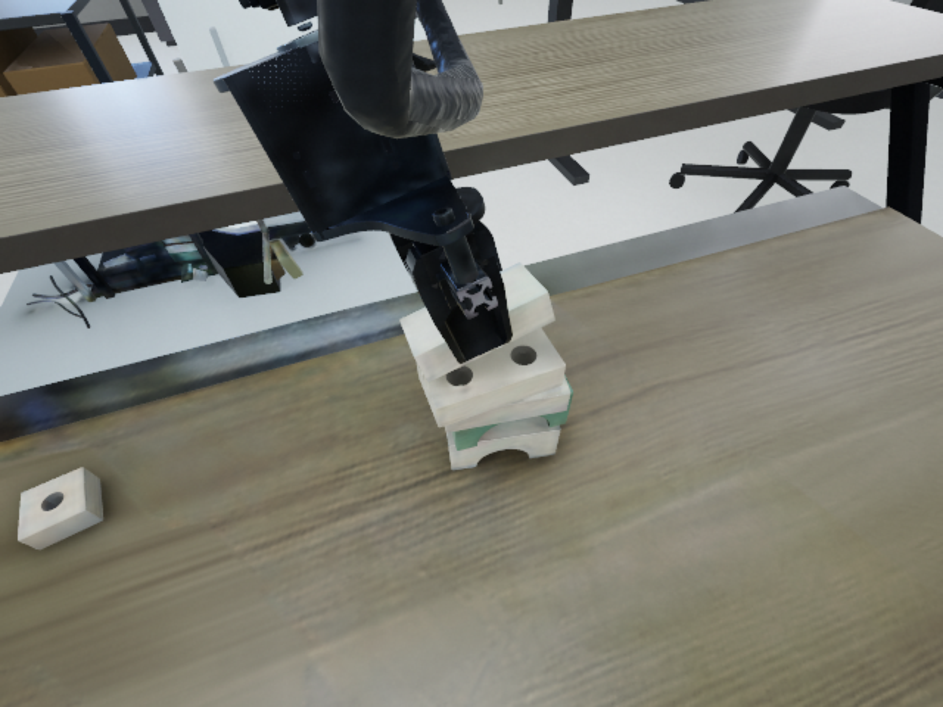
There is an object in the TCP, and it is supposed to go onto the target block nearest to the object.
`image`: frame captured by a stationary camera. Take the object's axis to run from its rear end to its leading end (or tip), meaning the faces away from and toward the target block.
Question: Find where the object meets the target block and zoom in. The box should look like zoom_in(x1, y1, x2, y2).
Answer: zoom_in(370, 200, 620, 450)
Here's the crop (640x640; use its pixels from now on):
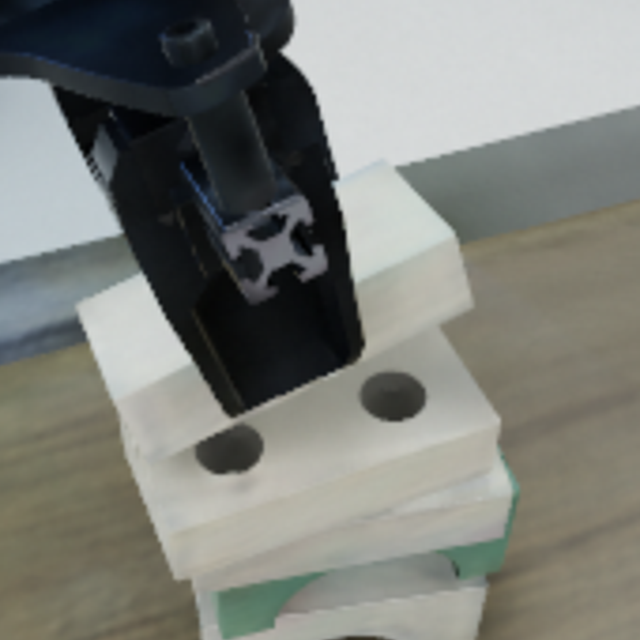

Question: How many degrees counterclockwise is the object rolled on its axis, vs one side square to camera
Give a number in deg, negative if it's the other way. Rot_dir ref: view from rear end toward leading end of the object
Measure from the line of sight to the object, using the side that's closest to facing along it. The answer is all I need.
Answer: 7

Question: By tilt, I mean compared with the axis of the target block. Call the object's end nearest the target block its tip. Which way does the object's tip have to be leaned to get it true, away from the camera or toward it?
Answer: Away

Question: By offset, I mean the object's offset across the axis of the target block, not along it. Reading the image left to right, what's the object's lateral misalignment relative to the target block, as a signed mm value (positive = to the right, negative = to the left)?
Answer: -3.7 mm

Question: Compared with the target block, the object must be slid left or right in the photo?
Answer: Right

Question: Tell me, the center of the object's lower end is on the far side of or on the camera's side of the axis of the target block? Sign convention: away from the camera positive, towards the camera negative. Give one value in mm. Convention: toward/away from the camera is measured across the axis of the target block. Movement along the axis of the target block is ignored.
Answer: 7.8

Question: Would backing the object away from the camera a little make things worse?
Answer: Yes

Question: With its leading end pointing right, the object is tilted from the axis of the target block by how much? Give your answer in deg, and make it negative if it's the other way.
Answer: 16

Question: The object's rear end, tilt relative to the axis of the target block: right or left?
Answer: left
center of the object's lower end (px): [284, 339]
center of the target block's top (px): [307, 411]
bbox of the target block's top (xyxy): [112, 305, 506, 535]
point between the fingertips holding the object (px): [254, 318]
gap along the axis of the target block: 9.5 mm
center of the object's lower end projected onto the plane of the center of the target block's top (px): [285, 376]
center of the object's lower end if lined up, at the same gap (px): [307, 374]
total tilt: 18 deg
